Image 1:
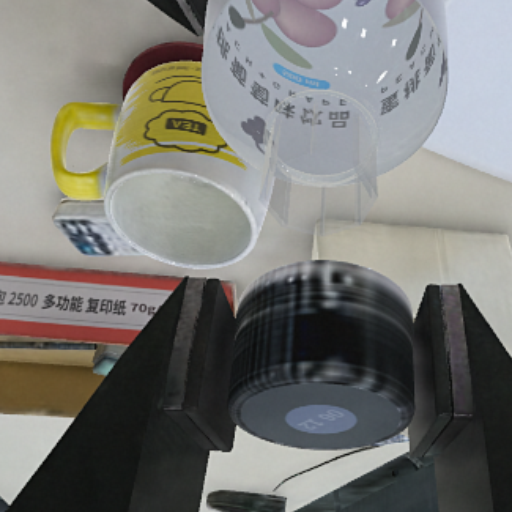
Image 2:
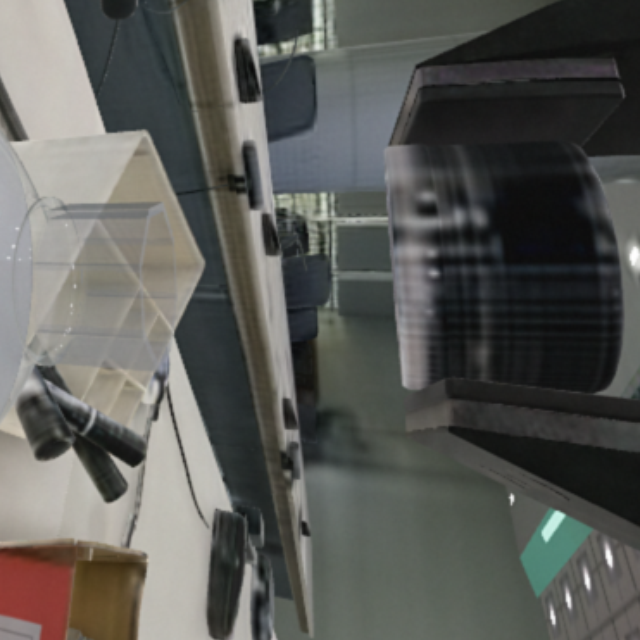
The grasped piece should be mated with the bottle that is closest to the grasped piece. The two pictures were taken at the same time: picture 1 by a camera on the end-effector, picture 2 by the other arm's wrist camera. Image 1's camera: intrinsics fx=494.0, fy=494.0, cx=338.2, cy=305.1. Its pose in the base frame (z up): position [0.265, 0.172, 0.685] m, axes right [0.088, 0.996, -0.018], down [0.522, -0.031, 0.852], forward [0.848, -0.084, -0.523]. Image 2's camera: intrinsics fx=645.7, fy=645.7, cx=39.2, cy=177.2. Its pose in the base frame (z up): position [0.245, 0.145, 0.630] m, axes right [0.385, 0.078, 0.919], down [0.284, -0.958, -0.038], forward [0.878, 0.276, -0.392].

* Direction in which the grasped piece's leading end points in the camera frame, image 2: [-0.89, 0.07, 0.46]
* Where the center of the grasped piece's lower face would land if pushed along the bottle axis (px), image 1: [329, 189]
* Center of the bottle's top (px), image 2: [160, 283]
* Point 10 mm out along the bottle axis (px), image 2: [226, 285]
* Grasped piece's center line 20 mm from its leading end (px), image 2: [582, 264]
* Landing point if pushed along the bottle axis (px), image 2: [157, 261]
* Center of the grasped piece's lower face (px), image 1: [324, 316]
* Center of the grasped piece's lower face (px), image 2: [392, 265]
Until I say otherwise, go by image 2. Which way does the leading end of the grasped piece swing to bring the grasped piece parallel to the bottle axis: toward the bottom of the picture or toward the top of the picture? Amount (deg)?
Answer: Up, 1.1°
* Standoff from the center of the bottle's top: 32.0 mm
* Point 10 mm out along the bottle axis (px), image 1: [315, 233]
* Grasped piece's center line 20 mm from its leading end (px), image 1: [320, 418]
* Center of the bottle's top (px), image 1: [317, 198]
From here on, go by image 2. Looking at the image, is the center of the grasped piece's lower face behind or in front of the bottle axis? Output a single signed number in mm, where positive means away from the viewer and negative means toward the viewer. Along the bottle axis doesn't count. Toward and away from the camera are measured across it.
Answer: -2.2
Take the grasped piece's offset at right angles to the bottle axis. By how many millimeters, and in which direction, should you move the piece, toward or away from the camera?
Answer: 2.2 mm away from the camera
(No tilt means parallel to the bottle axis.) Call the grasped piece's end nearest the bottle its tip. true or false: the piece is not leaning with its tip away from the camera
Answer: false
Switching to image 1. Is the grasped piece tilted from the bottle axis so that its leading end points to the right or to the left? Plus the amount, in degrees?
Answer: Right, 0.3°
